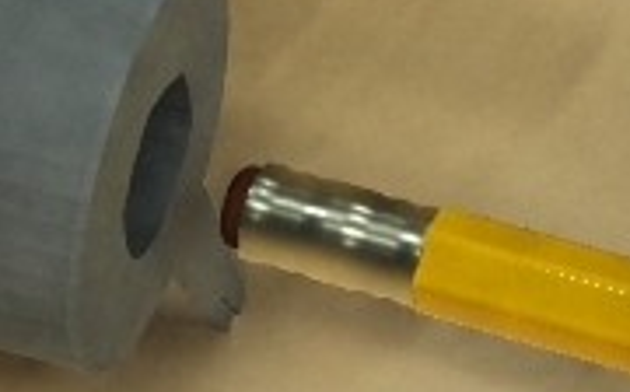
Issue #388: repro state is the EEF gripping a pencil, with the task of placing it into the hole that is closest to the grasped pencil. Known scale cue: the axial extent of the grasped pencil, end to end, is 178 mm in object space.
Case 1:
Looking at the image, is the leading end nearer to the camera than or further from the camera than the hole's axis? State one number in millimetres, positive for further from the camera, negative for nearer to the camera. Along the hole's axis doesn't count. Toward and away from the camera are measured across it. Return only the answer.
8

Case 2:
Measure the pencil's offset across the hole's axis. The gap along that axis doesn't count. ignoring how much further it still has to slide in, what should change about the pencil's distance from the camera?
make it closer

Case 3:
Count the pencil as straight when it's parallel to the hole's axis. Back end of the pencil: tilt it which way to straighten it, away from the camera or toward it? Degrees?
Away from the camera, 5°

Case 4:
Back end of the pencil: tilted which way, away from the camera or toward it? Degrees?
Toward the camera, 5°
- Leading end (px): (232, 203)
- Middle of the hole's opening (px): (159, 165)
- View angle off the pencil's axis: 73 deg
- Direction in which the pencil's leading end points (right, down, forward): [-0.95, -0.25, 0.17]
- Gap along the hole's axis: 4 mm
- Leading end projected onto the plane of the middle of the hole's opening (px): (179, 189)
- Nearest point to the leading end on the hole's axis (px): (215, 179)
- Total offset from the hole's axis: 8 mm
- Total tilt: 5 deg
